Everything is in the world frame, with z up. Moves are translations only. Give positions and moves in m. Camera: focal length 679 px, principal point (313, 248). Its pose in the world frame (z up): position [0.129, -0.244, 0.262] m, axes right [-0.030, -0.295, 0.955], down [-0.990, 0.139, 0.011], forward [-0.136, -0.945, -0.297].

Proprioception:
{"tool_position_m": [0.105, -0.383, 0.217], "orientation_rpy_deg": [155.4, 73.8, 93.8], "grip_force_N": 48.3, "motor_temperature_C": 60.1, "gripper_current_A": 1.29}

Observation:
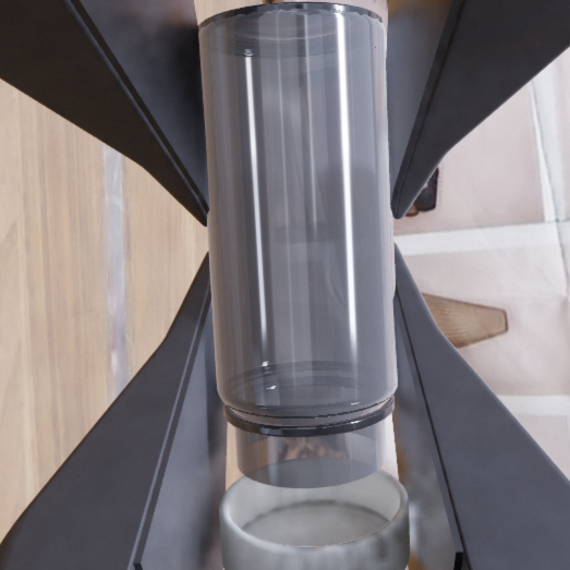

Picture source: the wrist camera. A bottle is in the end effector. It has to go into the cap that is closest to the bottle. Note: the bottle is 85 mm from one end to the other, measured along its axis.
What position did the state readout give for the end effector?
[0.105, -0.383, 0.217]
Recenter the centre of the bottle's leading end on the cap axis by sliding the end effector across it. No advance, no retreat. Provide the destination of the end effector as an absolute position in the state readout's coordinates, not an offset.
[0.105, -0.374, 0.220]
